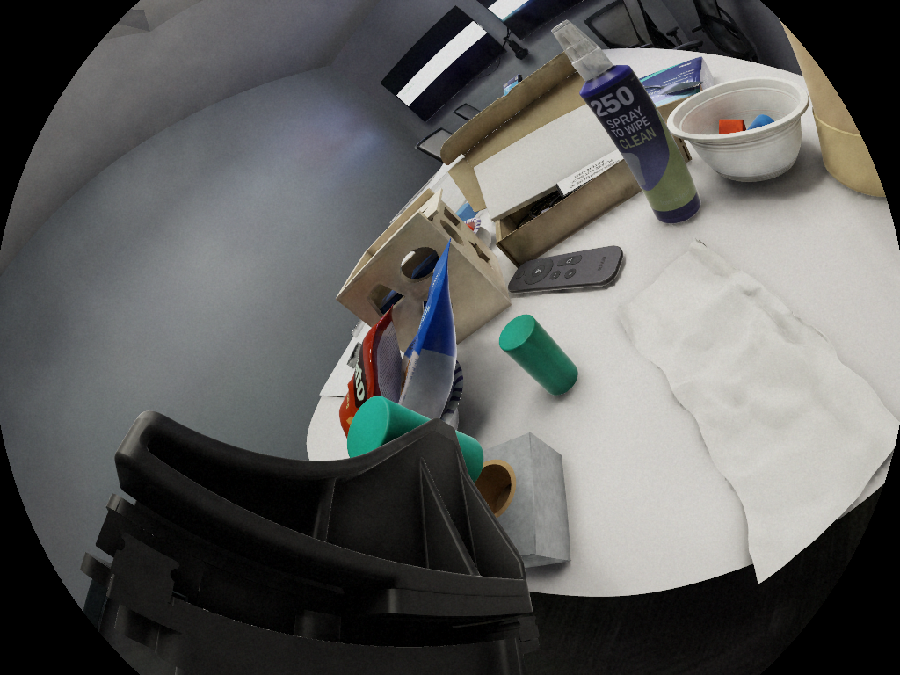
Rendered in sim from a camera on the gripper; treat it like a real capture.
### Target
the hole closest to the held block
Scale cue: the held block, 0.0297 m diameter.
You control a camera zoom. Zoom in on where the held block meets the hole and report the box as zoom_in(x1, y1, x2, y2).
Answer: zoom_in(290, 320, 570, 600)
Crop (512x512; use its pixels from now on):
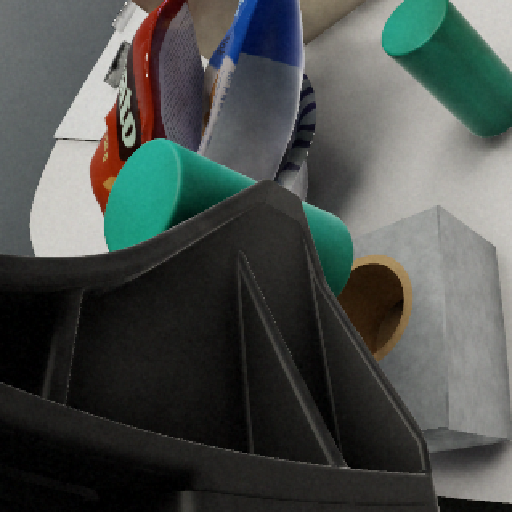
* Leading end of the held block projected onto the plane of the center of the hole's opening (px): (371, 291)
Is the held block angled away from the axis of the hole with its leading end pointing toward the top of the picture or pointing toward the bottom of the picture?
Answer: Up
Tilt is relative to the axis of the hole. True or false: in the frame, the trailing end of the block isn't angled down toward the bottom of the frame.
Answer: False
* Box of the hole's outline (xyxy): [320, 263, 403, 360]
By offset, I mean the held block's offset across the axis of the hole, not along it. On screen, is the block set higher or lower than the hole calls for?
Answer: higher
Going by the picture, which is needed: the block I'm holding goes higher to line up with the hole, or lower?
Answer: lower
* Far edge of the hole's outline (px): (328, 295)
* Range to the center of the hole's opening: 18.7 cm
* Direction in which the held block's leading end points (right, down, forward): [0.66, 0.47, 0.58]
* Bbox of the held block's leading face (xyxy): [275, 212, 355, 312]
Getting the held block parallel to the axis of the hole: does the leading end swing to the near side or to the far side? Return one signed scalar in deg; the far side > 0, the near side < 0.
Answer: -7.6
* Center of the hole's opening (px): (360, 311)
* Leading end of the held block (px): (313, 262)
